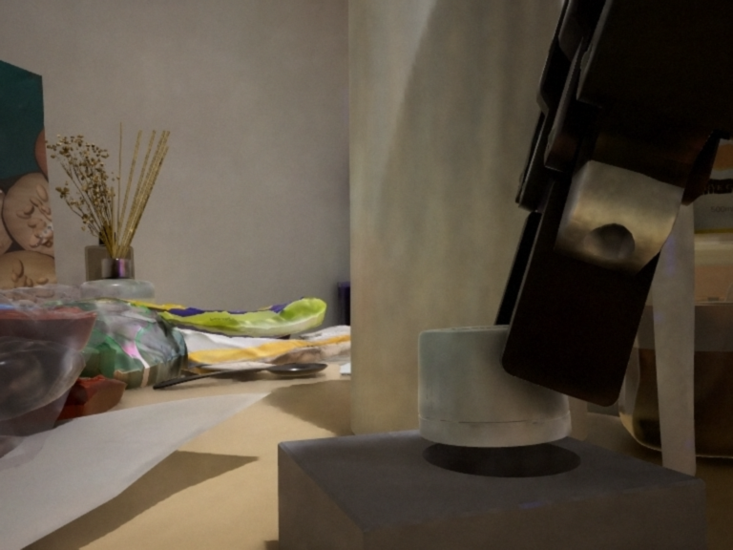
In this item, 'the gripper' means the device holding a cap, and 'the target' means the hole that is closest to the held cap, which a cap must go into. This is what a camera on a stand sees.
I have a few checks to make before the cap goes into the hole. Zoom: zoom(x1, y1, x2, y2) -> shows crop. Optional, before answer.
zoom(300, 210, 640, 550)
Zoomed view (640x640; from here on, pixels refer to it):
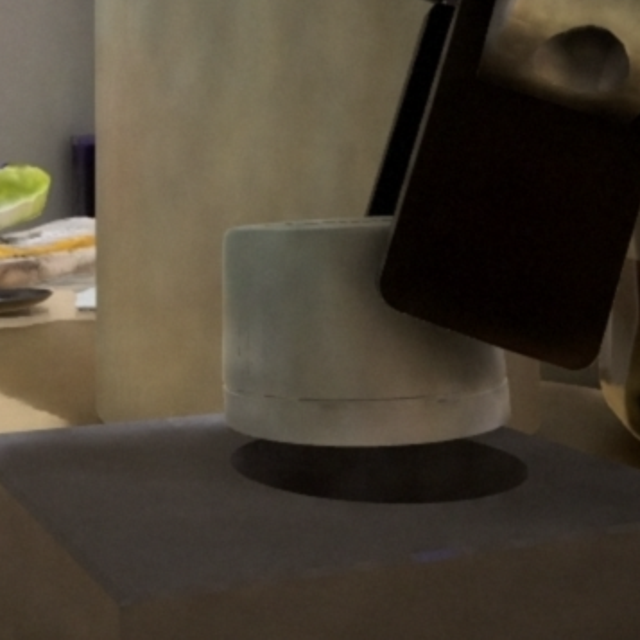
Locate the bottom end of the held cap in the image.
[365, 414]
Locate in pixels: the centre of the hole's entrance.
[376, 461]
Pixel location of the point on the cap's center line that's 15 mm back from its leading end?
[356, 280]
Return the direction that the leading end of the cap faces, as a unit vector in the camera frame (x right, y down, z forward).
[0.06, 1.00, -0.05]
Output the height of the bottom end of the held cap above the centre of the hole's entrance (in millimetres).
5 mm
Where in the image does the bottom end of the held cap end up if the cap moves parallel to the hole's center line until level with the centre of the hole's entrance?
[366, 461]
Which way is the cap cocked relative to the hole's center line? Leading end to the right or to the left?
right
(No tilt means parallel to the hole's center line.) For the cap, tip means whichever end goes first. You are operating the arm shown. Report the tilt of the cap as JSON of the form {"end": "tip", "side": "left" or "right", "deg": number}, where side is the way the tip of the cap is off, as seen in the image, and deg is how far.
{"end": "tip", "side": "right", "deg": 3}
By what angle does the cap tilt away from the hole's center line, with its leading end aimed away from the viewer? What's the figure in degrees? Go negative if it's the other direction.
-1
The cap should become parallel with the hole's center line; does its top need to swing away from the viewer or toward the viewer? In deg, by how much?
toward, 1 degree
